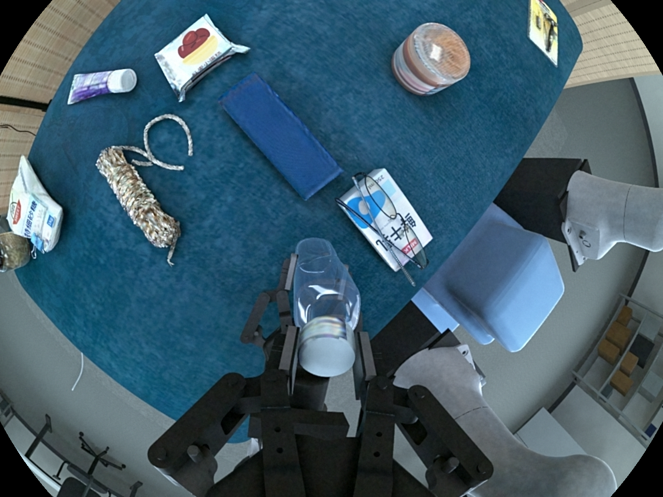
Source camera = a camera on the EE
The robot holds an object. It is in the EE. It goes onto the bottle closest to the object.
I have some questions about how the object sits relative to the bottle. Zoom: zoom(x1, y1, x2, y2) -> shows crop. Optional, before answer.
zoom(280, 280, 380, 380)
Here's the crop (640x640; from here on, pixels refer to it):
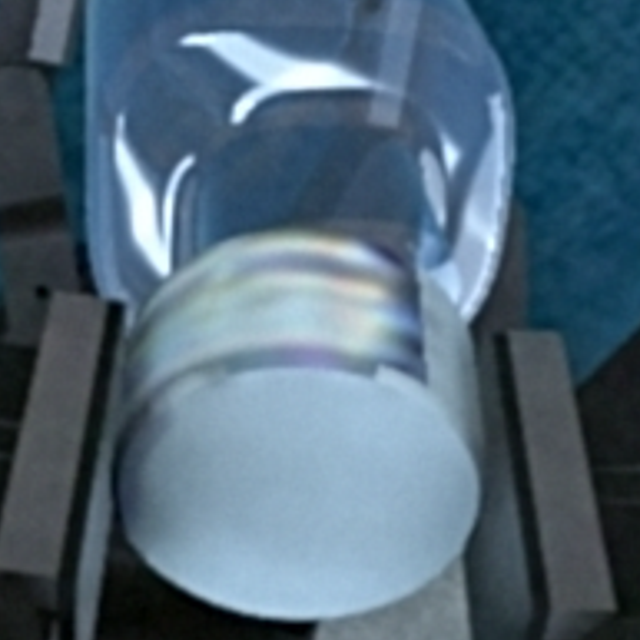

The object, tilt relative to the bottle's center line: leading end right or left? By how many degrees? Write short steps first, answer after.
Leading end at (300, 370)
10 mm back along its center line: (299, 441)
If it were straight, that would be at (312, 431)
The difference has a component of 14.8 px left
At about 10.94 px/mm, that's 14.8 / 10.94 = 1.4 mm
Its rear end leans asin(1.4 / 10) = 8° that way, so its leading end points right
Final answer: right, 8°

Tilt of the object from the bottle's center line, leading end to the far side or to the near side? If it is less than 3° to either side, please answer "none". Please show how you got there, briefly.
Leading end at (300, 370)
10 mm back along its center line: (299, 441)
If it were straight, that would be at (312, 431)
The difference has a component of 8.0 px to the far side
At about 8.46 px/mm, that's 8.0 / 8.46 = 0.9 mm
Its rear end leans asin(0.9 / 10) = 5° that way, so its leading end points to the near side
Final answer: near side

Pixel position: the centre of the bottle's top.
(335, 333)

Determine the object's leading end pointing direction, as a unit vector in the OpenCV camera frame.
[-0.01, -0.37, 0.93]

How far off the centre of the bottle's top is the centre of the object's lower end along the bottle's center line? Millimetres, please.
5.6 mm

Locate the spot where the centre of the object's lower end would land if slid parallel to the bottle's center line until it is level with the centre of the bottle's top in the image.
(293, 338)

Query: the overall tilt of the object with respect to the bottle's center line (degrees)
9°
